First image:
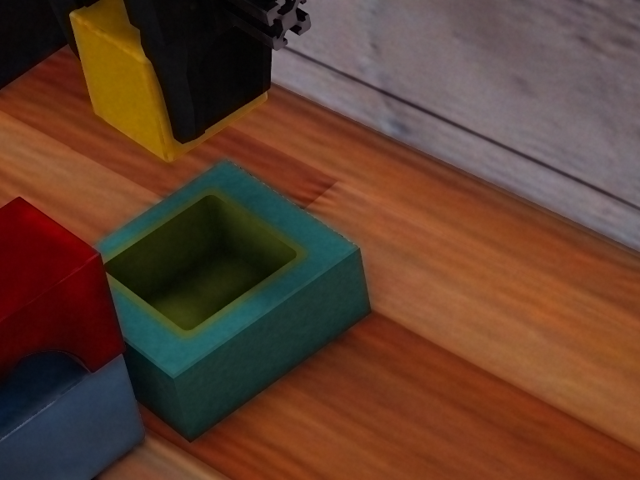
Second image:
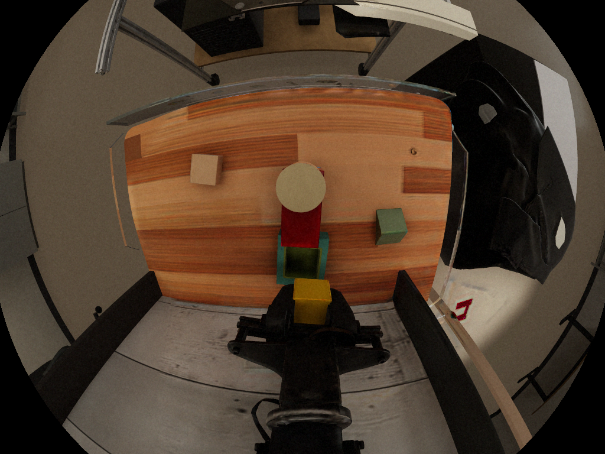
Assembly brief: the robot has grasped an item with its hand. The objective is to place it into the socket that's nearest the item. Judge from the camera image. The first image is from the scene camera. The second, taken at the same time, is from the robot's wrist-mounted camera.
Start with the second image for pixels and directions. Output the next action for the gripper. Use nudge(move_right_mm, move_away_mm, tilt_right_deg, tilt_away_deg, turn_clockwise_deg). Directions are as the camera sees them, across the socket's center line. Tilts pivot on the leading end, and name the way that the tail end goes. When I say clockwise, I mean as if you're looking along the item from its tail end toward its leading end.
nudge(-8.5, -10.6, 0, -1, 1)
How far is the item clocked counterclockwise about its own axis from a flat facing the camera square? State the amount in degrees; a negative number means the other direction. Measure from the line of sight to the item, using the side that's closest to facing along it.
-6
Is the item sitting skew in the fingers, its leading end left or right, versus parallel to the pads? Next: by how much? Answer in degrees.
1° left
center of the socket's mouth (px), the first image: (199, 260)
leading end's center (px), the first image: (181, 107)
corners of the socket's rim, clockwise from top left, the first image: (99, 266), (210, 192), (300, 254), (187, 333)
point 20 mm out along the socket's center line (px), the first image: (183, 196)
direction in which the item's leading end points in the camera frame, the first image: [0.14, 0.74, 0.66]
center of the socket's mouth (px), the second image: (301, 263)
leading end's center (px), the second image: (310, 292)
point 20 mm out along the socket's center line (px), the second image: (301, 273)
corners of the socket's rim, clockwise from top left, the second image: (286, 246), (320, 249), (316, 278), (284, 276)
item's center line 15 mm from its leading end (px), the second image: (310, 303)
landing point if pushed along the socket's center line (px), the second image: (310, 272)
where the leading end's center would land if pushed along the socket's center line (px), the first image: (207, 221)
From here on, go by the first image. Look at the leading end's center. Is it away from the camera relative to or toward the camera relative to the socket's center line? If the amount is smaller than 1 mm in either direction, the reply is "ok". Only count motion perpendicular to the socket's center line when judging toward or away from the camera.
away
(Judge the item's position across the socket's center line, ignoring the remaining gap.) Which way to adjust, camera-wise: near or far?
Near.
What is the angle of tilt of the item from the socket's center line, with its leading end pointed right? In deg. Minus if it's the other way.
0
